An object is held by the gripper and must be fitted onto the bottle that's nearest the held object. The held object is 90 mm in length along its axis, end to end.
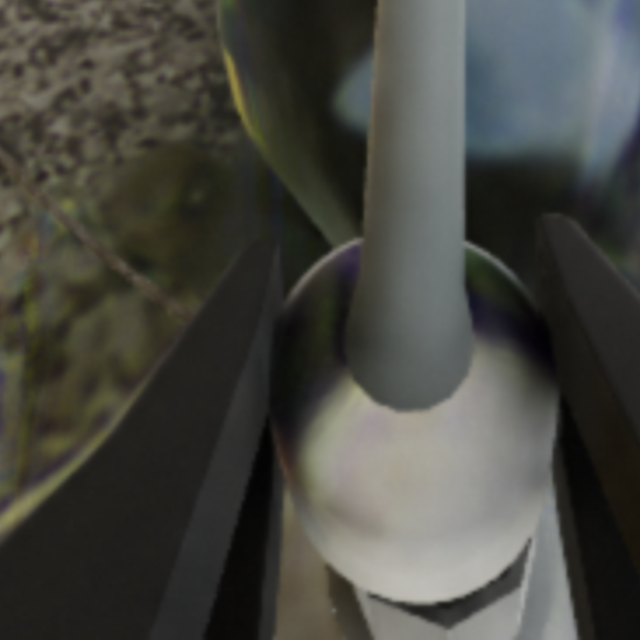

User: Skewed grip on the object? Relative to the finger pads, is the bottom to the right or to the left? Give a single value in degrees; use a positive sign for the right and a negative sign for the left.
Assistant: +1

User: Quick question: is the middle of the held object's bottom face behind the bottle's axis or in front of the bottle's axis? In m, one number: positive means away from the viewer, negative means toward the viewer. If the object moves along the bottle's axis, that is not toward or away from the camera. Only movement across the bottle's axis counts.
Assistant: +0.0025

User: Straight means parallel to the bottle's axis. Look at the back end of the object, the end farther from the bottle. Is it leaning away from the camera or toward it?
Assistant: Toward it

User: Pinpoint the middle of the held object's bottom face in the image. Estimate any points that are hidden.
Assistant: (415, 446)

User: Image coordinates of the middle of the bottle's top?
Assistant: (437, 506)

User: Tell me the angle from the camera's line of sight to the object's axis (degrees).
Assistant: 19

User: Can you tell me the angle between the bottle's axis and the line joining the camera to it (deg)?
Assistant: 19

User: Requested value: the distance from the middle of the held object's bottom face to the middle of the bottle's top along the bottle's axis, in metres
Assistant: 0.0076

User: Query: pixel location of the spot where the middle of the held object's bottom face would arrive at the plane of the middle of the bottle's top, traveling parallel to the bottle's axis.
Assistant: (417, 479)
